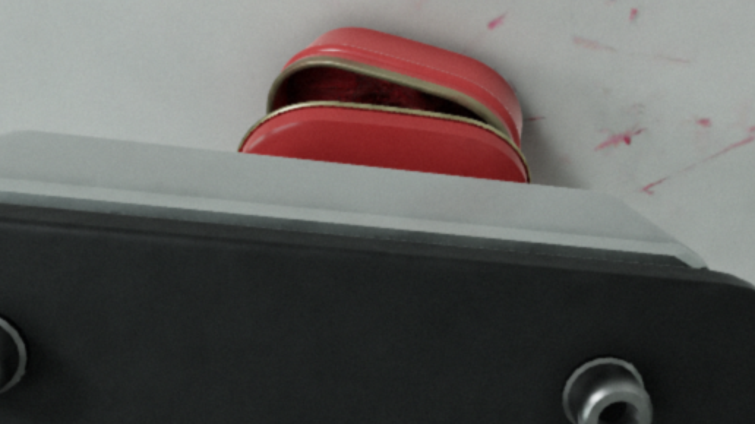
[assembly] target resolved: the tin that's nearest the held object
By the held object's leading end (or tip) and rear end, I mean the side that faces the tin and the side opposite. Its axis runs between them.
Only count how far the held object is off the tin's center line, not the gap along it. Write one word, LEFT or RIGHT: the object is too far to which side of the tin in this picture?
RIGHT

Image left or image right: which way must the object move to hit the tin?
Image left

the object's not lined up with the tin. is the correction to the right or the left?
to the left

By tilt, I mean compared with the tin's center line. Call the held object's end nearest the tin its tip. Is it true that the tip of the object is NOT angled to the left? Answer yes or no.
no

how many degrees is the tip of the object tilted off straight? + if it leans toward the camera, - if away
-7°

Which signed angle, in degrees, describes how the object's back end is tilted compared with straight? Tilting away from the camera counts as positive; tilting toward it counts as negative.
-7°
